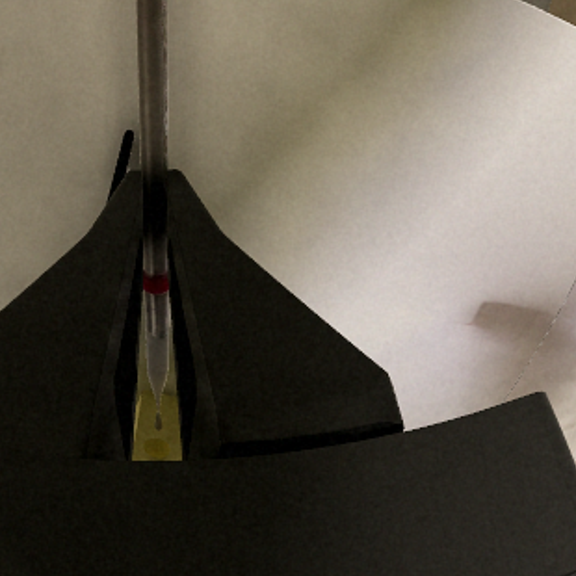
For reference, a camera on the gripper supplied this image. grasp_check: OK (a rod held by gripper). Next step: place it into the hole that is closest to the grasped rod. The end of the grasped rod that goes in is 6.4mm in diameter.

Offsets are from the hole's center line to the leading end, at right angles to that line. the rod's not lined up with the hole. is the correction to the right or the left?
to the right
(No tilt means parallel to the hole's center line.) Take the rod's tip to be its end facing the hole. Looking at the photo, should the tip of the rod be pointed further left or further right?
It should be pointed further left.
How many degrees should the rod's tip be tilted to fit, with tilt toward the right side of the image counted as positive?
-12°
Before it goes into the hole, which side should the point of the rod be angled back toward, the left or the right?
It should be angled back toward the left.
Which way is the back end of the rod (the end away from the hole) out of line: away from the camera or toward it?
Toward it
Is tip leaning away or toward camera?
away
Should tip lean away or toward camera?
toward
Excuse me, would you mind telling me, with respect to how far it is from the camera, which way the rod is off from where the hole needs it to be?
Too far from the camera
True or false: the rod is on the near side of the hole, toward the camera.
False
